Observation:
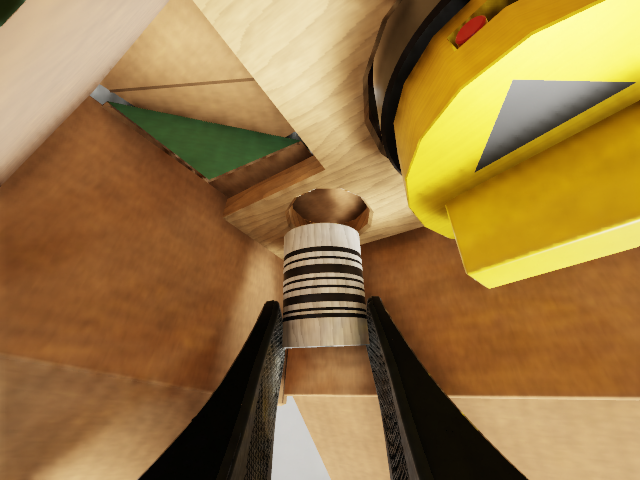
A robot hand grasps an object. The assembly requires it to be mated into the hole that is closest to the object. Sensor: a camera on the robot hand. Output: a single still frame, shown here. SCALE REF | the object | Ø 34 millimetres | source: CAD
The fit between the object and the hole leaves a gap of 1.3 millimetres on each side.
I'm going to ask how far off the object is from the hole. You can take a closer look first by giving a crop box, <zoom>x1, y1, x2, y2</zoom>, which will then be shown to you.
<zoom>130, 120, 420, 410</zoom>
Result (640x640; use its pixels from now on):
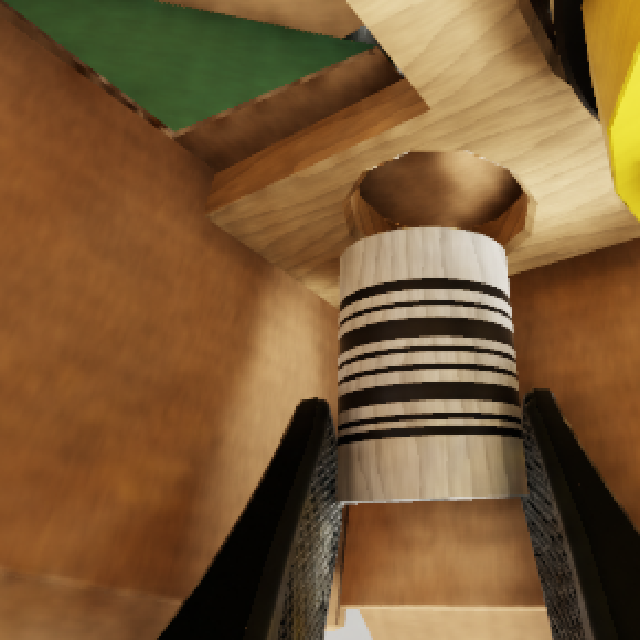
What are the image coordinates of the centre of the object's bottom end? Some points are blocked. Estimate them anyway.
(422, 261)
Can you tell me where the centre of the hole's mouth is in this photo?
(439, 218)
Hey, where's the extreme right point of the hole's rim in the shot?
(533, 221)
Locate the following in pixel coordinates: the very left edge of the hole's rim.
(345, 216)
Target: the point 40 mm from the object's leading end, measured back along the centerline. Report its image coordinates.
(431, 465)
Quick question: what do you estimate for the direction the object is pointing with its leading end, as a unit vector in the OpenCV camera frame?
[-0.04, -0.93, 0.37]
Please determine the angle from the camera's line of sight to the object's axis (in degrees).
68°
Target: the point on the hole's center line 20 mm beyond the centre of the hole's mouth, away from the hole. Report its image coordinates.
(437, 301)
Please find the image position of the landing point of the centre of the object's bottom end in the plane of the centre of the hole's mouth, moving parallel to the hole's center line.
(423, 229)
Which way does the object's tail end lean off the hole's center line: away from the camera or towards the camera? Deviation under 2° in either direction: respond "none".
Away
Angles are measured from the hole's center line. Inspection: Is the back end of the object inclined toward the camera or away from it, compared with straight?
The back end is inclined 13° away from the camera.
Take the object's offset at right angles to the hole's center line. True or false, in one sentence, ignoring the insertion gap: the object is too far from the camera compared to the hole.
True, it is too far from the camera.
